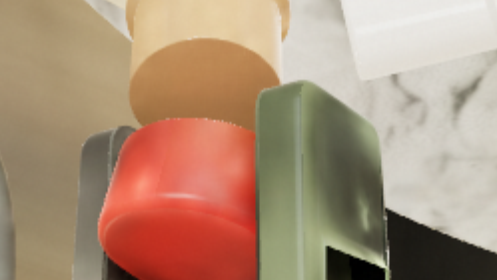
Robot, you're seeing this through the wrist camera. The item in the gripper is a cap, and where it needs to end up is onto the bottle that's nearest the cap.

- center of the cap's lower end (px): (209, 174)
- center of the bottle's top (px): (206, 99)
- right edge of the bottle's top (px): (284, 99)
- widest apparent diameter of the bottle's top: 154 px
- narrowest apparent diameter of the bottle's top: 114 px
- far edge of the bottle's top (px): (205, 154)
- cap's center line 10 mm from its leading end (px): (197, 239)
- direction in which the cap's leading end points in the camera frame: [0.13, -0.81, 0.57]
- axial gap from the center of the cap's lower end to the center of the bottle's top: 15 mm
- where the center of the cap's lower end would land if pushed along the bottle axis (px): (209, 99)
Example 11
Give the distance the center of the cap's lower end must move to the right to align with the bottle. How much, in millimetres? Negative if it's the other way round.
-1
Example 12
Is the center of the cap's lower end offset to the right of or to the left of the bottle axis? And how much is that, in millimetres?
right, 1 mm
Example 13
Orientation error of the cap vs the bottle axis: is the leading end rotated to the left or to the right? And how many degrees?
right, 7.9°
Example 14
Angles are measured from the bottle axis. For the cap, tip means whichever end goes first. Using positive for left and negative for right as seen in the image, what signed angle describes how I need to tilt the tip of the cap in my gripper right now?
7.9°
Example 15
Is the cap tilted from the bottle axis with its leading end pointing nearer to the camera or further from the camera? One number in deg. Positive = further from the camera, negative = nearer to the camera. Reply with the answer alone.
-10.2
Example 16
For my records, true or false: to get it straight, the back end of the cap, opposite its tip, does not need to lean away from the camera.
True
